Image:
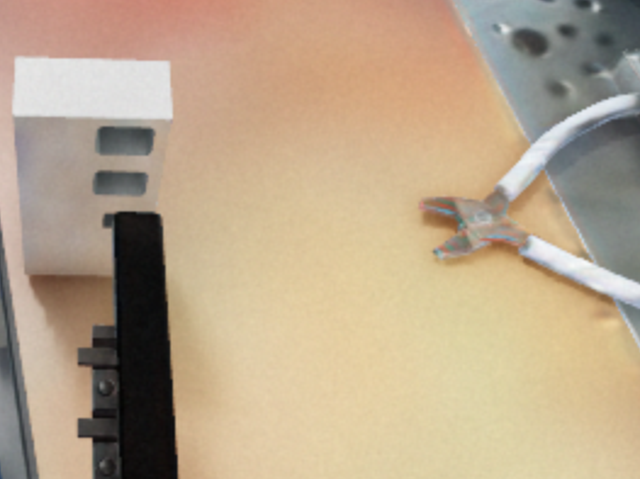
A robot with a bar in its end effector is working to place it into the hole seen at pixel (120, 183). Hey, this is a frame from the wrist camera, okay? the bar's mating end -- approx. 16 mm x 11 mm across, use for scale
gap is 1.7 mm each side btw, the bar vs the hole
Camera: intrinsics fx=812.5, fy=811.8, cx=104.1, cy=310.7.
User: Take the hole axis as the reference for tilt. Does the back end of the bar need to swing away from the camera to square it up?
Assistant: Yes

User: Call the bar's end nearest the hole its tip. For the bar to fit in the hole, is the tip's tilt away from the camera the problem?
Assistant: Yes

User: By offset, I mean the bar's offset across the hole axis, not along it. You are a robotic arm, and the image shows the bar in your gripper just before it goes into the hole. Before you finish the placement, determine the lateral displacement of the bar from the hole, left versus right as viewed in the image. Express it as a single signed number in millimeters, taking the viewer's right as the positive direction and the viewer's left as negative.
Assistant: +5.2 mm

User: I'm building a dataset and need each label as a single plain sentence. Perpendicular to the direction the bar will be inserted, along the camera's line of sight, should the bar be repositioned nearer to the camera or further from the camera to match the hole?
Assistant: It should be repositioned further from the camera.

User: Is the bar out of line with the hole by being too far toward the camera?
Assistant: Yes

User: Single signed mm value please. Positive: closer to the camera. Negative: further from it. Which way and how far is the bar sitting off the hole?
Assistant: 10.8
